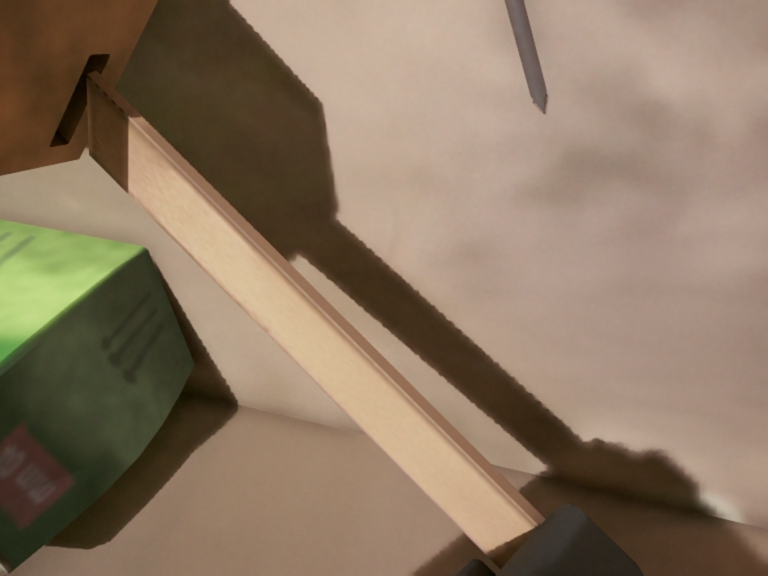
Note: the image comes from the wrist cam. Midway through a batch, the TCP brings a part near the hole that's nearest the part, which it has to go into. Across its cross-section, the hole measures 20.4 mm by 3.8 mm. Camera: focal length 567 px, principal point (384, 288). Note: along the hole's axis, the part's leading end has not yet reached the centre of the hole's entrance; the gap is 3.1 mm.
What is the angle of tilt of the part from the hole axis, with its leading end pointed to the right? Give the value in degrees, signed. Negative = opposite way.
-3
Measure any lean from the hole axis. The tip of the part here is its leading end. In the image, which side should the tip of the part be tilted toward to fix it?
Right
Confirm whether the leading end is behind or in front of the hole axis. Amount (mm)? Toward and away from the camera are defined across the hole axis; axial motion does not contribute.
In front, 0.2 mm
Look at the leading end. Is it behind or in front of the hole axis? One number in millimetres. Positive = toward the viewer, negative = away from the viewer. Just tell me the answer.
0.2
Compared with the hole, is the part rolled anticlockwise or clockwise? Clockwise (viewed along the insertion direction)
Anticlockwise
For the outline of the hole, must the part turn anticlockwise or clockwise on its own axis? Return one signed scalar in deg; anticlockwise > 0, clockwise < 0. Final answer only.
-20
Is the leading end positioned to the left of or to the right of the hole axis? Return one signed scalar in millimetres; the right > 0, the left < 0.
0.3
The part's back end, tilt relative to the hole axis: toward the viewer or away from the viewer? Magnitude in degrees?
Toward, 4°
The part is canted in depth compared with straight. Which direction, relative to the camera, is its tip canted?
Away from the camera
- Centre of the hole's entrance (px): (78, 102)
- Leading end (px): (92, 115)
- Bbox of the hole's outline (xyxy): [48, 53, 111, 147]
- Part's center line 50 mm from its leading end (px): (310, 334)
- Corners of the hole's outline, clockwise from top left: (90, 54), (111, 53), (68, 144), (48, 147)
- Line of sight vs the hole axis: 60°
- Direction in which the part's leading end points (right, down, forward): [-0.71, -0.70, 0.04]
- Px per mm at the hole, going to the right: 6.3
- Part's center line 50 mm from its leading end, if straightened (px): (297, 348)
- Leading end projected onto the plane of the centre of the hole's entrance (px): (79, 101)
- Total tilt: 5°
